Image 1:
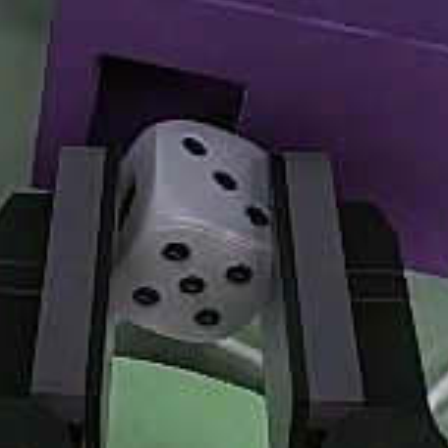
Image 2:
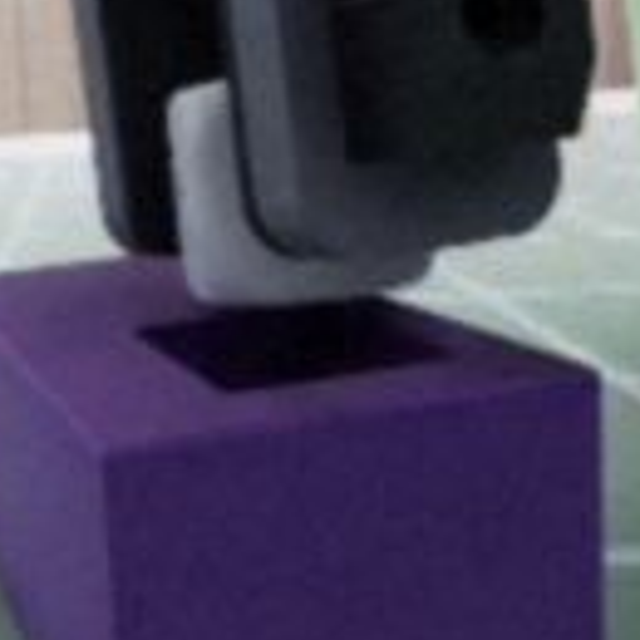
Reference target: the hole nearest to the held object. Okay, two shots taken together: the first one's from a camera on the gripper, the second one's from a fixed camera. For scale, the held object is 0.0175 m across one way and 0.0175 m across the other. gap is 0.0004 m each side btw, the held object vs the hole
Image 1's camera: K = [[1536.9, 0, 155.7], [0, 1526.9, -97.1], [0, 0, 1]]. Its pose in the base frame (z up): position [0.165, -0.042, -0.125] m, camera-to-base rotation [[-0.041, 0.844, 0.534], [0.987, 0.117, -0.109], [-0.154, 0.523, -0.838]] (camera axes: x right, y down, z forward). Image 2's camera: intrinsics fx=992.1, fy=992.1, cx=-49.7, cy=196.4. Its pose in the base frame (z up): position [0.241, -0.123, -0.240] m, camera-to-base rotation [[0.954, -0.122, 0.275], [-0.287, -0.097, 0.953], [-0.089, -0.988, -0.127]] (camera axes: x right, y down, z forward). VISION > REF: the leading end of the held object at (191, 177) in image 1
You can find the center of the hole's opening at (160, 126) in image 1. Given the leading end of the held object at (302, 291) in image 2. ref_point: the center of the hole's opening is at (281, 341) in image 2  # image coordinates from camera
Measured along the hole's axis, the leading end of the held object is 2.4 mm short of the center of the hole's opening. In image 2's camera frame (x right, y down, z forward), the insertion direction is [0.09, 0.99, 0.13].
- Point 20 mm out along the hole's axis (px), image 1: (132, 246)
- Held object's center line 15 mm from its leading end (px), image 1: (192, 270)
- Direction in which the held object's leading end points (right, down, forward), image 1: [0.01, -0.54, 0.84]
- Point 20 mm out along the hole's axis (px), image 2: (269, 81)
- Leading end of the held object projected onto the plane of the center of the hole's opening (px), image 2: (304, 319)
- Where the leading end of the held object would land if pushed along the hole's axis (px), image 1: (193, 163)
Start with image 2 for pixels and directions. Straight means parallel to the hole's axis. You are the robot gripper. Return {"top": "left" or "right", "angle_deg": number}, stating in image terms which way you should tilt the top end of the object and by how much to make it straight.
{"top": "right", "angle_deg": 4}
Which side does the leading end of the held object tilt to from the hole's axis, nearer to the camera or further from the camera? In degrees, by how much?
Nearer, 7°
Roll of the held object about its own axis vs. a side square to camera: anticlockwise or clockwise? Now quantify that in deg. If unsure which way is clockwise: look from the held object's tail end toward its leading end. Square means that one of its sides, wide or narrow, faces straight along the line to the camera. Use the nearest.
Anticlockwise, 12°
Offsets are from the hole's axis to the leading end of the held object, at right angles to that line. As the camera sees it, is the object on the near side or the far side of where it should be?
the far side
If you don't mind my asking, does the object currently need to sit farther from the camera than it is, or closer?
closer
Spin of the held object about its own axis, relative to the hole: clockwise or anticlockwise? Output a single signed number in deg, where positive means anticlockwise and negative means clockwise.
-17
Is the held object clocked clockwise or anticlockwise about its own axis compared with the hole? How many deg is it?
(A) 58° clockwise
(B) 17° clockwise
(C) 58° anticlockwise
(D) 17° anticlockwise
B
